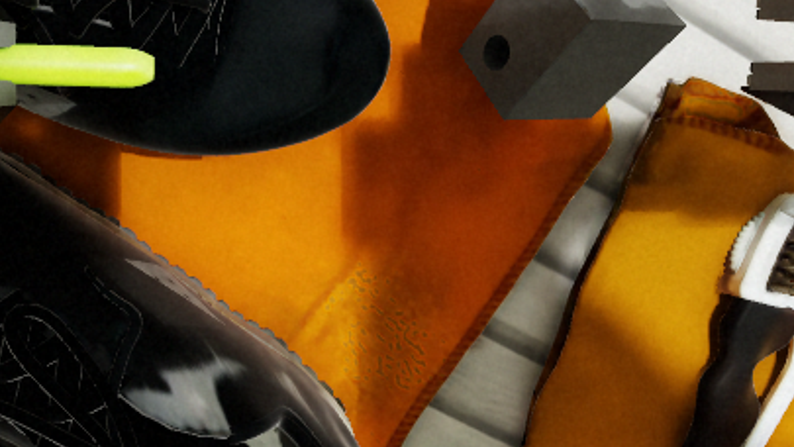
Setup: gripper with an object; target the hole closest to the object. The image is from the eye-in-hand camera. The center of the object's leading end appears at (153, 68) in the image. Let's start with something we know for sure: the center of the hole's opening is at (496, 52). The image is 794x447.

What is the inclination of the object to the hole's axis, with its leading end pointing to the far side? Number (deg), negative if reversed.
-15

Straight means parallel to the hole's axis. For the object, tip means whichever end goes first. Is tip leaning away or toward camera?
toward

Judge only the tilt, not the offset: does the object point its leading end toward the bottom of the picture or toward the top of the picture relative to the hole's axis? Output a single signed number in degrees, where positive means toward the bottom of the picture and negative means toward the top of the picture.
1

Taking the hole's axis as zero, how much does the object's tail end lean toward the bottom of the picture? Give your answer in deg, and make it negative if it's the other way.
-1

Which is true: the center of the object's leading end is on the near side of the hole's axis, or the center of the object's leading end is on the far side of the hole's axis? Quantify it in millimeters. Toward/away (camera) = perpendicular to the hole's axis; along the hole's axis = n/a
near side, 7.4 mm

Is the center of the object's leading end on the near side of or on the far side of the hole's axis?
near side
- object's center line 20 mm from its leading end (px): (73, 65)
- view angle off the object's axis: 90°
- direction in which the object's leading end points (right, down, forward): [0.98, 0.01, 0.18]
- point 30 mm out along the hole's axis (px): (428, 50)
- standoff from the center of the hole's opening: 124.3 mm
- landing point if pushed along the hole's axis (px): (510, 75)
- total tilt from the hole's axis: 15°
